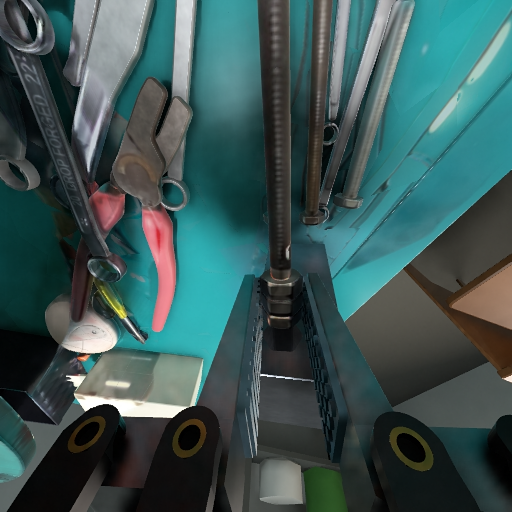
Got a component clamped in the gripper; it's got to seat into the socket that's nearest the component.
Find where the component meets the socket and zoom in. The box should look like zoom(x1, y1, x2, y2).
zoom(150, 170, 420, 440)
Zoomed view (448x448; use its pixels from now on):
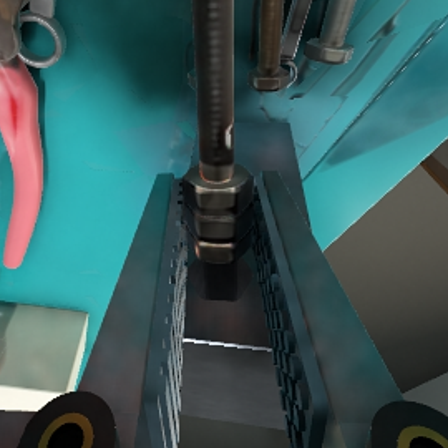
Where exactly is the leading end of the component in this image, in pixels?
x=219, y=244
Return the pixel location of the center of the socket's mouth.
x=219, y=272
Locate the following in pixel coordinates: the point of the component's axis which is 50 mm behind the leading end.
x=214, y=71
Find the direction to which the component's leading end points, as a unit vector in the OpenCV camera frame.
[0.07, 0.91, 0.40]
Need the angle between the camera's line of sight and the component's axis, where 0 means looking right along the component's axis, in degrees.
50.4°
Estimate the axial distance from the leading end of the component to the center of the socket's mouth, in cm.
1.36 cm
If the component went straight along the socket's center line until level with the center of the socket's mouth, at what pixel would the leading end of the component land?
x=219, y=272
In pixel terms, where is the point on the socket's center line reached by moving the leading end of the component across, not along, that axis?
x=218, y=244
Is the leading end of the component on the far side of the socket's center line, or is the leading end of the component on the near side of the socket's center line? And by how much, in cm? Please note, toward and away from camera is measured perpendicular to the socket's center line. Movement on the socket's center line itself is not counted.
0.00 cm
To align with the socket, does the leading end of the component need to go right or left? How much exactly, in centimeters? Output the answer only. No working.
left, 0.01 cm
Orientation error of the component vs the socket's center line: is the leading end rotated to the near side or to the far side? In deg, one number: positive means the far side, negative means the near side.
-11.1
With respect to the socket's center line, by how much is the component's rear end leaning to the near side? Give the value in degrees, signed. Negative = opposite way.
-11.1
